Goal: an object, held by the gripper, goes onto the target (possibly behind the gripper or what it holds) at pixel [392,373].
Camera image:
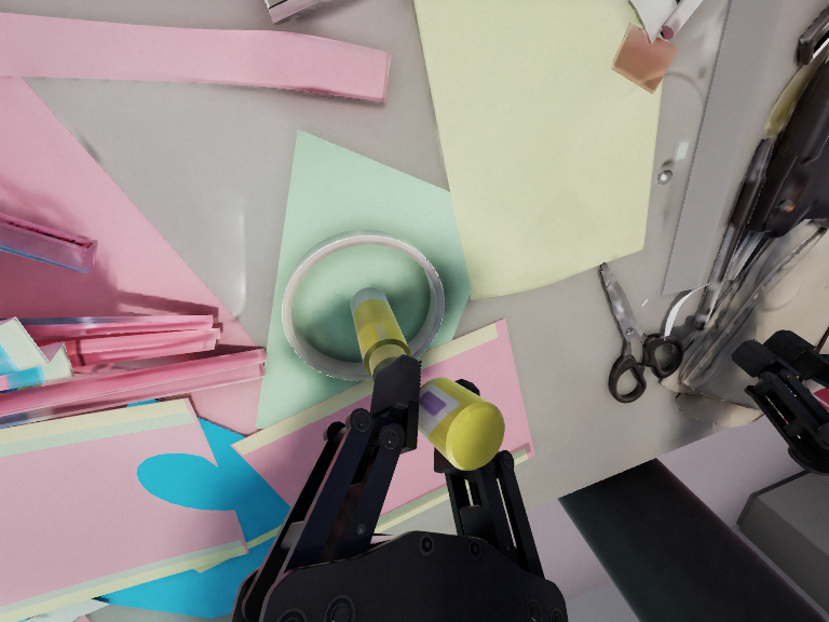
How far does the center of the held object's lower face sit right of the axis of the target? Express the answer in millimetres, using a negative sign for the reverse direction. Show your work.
Leading end at [437, 406], target at [392, 373]
Gap along the axis ≈ 25.5 mm
Pushed straight on, it lands at [417, 363]
Its miss has a component of 27.1 px right
Scale that way ≈ 2.47 px/mm
Offset = 27.1 / 2.47 = 11.0 mm
Answer: 11.0

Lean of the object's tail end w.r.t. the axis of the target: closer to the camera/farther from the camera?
Closer

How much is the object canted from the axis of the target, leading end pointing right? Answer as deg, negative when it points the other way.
-16
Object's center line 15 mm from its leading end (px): [461, 424]
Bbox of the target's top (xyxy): [372, 356, 411, 389]
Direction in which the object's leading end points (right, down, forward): [-0.44, -0.14, 0.89]
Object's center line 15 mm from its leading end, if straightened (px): [452, 439]
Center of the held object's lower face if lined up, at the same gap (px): [407, 418]
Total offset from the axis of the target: 11.0 mm
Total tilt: 21 degrees
